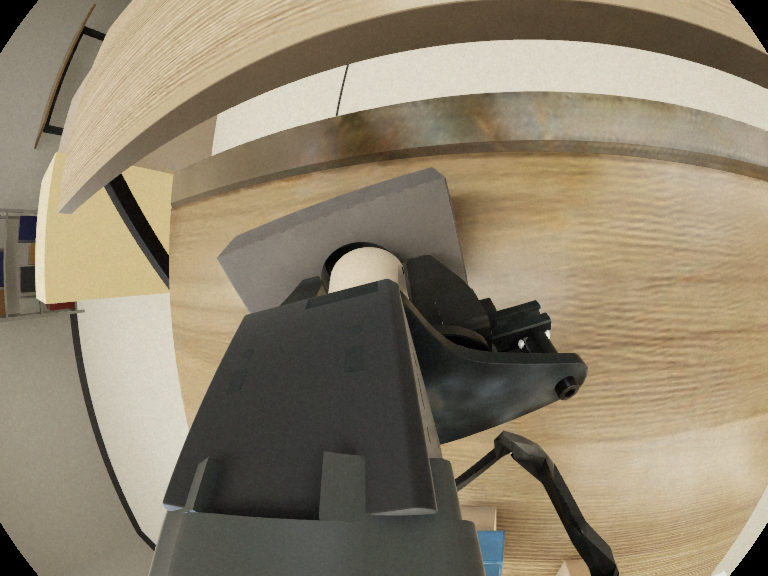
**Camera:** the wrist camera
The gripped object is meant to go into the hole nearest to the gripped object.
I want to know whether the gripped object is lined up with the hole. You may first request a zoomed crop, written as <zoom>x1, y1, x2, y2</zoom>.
<zoom>300, 180, 450, 330</zoom>
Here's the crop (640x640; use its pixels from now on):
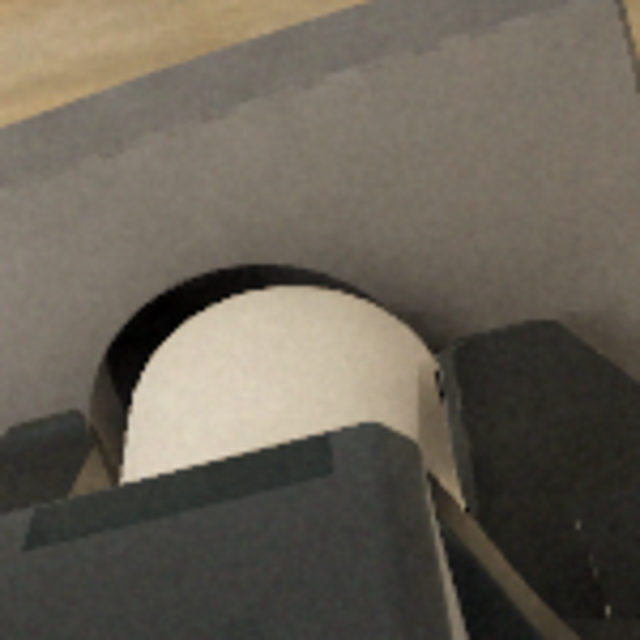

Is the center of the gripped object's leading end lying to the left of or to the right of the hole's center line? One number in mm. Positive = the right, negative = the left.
2.8

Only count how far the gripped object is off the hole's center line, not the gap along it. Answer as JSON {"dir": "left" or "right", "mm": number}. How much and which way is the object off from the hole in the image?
{"dir": "right", "mm": 2.8}

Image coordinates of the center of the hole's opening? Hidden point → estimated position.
[261, 420]

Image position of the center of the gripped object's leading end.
[290, 427]

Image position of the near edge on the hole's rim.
[256, 261]

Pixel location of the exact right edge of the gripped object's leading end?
[450, 423]

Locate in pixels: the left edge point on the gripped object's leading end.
[130, 432]

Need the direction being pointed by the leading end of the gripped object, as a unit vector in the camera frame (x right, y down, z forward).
[-0.07, -0.53, 0.84]

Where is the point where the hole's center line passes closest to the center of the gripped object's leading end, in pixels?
[261, 429]

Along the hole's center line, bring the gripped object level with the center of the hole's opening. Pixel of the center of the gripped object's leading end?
[290, 418]
